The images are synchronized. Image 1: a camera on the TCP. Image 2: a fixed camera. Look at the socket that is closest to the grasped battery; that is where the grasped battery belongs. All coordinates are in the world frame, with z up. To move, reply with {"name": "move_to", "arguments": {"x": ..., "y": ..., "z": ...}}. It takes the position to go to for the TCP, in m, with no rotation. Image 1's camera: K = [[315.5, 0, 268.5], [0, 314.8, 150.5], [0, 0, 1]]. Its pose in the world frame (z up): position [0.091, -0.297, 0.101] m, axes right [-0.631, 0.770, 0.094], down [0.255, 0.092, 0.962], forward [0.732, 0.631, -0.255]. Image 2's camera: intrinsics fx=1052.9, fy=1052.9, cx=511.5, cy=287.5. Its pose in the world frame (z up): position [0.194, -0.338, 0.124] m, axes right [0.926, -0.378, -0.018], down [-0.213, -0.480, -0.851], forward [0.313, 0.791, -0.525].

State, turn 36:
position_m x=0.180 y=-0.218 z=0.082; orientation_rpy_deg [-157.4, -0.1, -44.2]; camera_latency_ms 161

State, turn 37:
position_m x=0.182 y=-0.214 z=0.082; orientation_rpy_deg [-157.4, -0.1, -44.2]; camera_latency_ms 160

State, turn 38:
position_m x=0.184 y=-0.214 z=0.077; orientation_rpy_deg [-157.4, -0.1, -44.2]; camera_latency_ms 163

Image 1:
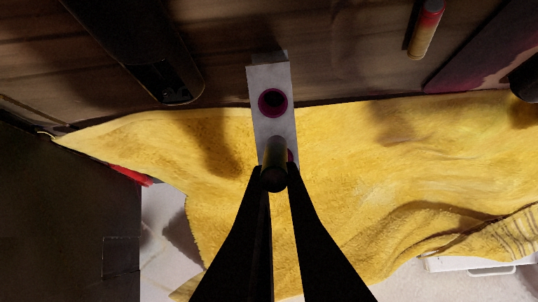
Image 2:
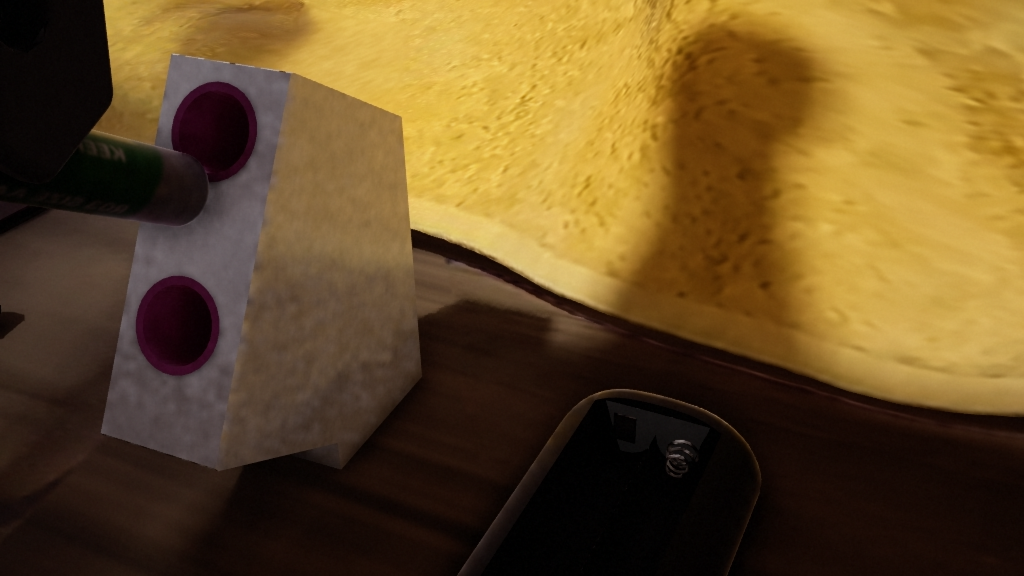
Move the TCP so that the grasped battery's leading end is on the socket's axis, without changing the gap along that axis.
{"name": "move_to", "arguments": {"x": 0.187, "y": -0.211, "z": 0.085}}
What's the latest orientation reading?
[-157.4, -0.1, -44.2]
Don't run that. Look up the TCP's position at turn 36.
x=0.180 y=-0.218 z=0.082
